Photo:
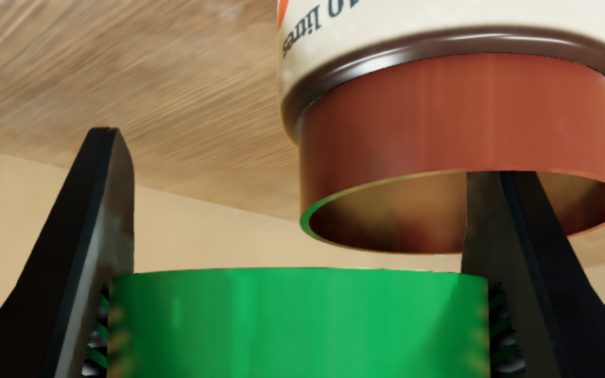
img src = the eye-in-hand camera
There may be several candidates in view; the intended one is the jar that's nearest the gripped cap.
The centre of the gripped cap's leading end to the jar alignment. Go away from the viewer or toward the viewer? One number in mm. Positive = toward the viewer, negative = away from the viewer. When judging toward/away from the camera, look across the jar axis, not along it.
0
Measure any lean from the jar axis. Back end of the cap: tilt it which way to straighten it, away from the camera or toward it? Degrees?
Toward the camera, 7°
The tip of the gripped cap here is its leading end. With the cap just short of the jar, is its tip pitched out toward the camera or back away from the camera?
Out toward the camera
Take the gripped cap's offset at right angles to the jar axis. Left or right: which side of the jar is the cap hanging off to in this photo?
left
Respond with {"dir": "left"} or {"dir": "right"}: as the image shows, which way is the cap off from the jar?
{"dir": "left"}
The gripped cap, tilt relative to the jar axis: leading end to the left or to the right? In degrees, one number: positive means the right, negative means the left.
1
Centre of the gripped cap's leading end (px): (298, 281)
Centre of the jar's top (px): (460, 220)
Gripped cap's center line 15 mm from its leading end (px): (298, 366)
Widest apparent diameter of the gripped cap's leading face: 377 px
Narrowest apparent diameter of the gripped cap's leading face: 25 px
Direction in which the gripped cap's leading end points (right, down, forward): [0.00, -0.98, 0.19]
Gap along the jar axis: 10 mm
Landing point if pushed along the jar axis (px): (298, 227)
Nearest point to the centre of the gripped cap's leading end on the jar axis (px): (464, 276)
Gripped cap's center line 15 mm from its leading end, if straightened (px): (299, 366)
